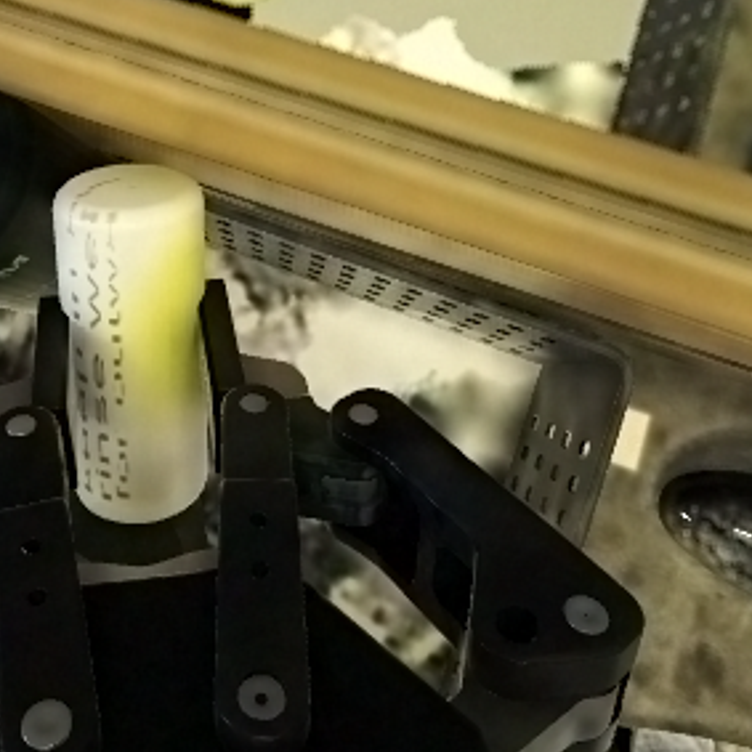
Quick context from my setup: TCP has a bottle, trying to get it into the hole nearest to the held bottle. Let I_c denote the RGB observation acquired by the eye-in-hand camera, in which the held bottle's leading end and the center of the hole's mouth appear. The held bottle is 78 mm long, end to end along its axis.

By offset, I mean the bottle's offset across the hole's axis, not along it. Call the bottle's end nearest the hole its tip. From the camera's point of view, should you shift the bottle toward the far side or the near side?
The far side
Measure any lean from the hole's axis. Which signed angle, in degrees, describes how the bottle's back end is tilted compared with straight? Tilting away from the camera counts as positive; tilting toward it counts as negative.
-13°
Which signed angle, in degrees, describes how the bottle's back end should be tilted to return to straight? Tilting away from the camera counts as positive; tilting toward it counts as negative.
+13°
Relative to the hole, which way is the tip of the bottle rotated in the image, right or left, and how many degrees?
Right, 21 degrees
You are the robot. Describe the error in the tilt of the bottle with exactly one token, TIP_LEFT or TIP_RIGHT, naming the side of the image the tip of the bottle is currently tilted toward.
TIP_RIGHT
